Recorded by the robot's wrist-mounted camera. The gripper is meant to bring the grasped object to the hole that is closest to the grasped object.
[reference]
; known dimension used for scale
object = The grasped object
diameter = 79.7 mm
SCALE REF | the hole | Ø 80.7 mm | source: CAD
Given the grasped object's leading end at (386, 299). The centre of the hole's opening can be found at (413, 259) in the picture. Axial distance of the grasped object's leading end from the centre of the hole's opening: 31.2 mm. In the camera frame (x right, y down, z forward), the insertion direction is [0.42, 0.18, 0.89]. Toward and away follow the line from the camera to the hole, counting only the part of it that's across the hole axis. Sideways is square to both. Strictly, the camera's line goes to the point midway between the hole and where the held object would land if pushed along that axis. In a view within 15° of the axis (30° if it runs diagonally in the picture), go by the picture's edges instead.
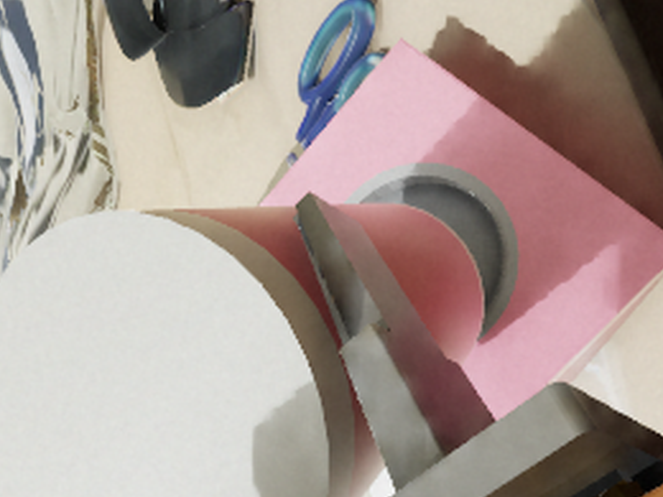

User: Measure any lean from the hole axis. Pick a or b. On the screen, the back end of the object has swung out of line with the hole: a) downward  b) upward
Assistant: a
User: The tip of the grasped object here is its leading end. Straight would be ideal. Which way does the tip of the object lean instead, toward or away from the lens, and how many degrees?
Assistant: Away from the lens, 7°
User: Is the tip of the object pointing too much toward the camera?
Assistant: No
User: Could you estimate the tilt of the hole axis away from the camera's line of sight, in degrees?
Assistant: 19°
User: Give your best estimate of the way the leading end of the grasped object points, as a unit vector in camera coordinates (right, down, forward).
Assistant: [0.39, -0.07, 0.92]
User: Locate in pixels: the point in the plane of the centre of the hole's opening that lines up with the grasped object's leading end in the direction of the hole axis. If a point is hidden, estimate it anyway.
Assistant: (408, 306)
